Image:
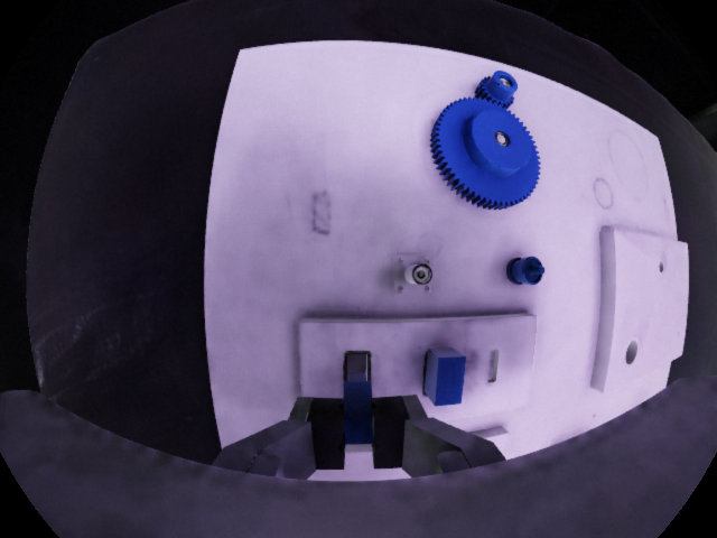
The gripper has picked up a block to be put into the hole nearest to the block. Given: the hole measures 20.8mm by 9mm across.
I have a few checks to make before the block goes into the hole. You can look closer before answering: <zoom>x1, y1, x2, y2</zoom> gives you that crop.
<zoom>290, 330, 420, 460</zoom>
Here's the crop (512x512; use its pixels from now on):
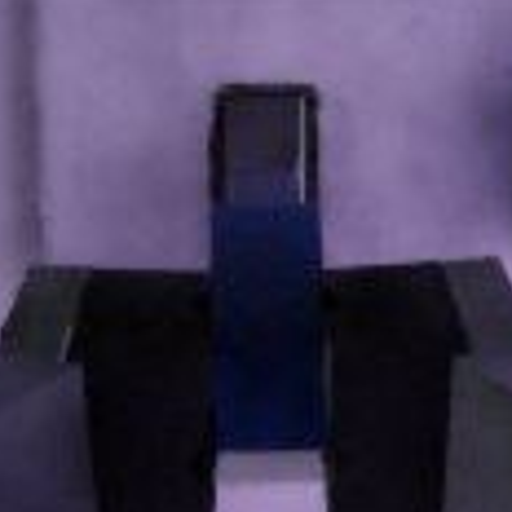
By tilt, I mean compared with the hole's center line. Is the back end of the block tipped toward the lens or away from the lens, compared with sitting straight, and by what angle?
Away from the lens, 5°
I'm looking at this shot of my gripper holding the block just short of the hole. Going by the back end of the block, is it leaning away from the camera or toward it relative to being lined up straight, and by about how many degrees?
Away from the camera, 5°
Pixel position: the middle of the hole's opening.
(264, 185)
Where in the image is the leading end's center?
(267, 248)
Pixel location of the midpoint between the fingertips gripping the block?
(266, 332)
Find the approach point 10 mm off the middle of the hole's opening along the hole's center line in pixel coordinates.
(267, 219)
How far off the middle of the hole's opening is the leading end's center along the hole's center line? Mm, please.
16.5 mm
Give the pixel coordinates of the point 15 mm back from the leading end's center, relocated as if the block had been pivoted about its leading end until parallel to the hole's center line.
(274, 318)
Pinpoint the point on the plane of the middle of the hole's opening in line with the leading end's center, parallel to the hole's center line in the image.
(262, 189)
